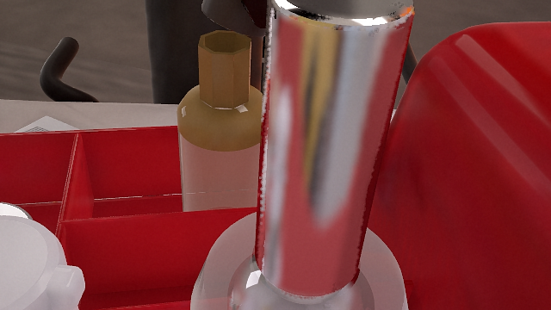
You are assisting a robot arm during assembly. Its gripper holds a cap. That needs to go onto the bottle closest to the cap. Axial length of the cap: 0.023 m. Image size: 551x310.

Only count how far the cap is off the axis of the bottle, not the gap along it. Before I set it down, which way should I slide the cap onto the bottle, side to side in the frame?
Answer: Left
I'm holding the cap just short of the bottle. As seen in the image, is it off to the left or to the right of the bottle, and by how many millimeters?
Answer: To the right, 3 mm
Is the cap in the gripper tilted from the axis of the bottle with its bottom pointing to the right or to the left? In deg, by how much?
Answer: 20° left
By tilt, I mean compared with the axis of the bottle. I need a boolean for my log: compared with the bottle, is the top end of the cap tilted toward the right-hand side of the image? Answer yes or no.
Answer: yes
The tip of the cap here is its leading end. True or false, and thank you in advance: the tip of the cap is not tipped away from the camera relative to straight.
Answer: True
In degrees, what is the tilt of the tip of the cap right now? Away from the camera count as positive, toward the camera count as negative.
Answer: -9°
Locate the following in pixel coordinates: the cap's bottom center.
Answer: (233, 22)
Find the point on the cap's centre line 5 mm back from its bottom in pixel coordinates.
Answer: (239, 7)
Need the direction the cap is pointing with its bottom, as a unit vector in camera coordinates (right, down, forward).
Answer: [-0.38, 0.82, 0.43]
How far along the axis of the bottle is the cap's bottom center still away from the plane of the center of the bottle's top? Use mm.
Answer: 7 mm
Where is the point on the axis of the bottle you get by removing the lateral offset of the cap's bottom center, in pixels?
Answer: (224, 22)
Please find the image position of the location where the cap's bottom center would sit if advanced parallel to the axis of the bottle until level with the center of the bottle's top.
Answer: (233, 41)
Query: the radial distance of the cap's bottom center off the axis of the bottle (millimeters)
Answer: 3
